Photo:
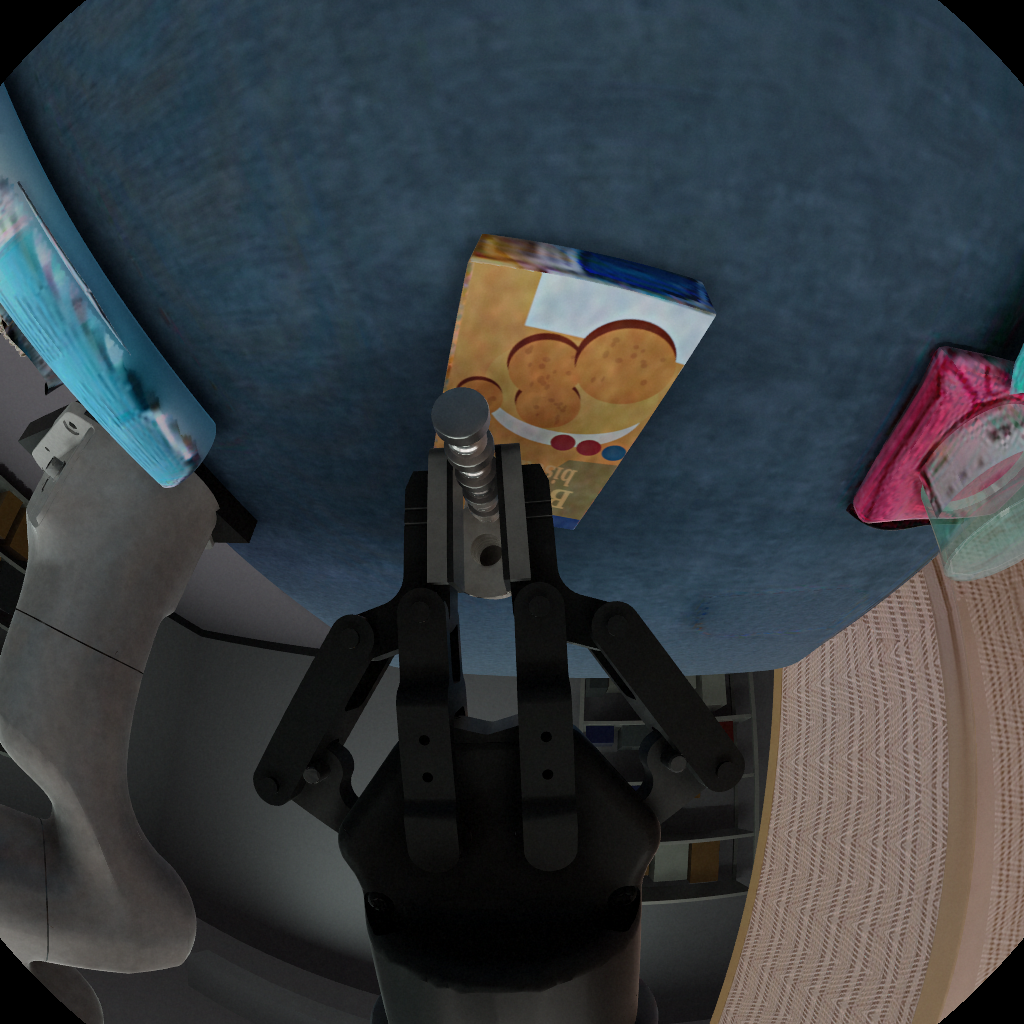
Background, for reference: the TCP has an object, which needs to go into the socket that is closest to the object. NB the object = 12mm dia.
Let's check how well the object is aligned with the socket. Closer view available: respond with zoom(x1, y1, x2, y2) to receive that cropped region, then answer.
zoom(430, 450, 570, 590)
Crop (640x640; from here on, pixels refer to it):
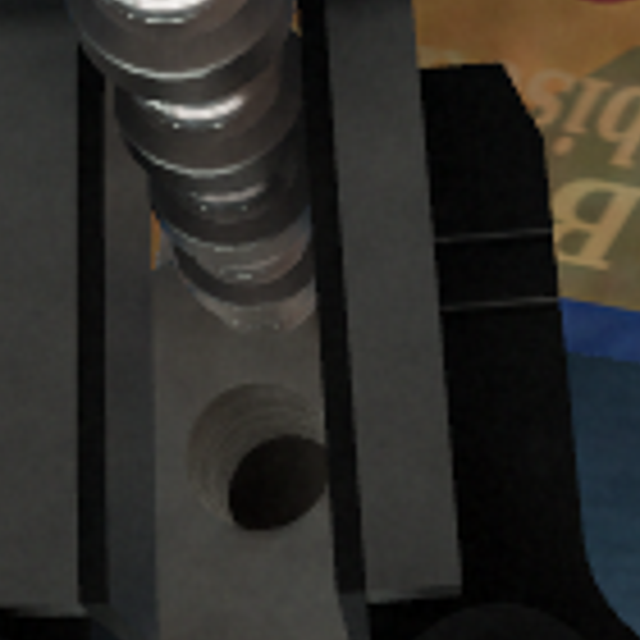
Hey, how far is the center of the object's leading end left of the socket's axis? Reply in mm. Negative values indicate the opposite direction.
-2.5
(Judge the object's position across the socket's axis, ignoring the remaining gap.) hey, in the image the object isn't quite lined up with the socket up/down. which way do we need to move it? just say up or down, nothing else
down
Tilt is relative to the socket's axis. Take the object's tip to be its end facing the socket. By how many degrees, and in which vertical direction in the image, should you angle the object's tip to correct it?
3° up
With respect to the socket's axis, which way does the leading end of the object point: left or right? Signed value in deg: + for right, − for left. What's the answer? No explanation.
-1
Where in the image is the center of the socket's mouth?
(259, 456)
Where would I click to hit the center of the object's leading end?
(266, 286)
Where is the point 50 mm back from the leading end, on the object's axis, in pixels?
(204, 71)
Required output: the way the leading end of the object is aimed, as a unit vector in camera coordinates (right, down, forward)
[0.02, 0.25, 0.97]
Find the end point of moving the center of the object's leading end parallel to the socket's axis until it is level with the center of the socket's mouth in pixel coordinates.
(287, 334)
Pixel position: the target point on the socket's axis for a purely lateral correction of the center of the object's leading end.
(234, 423)
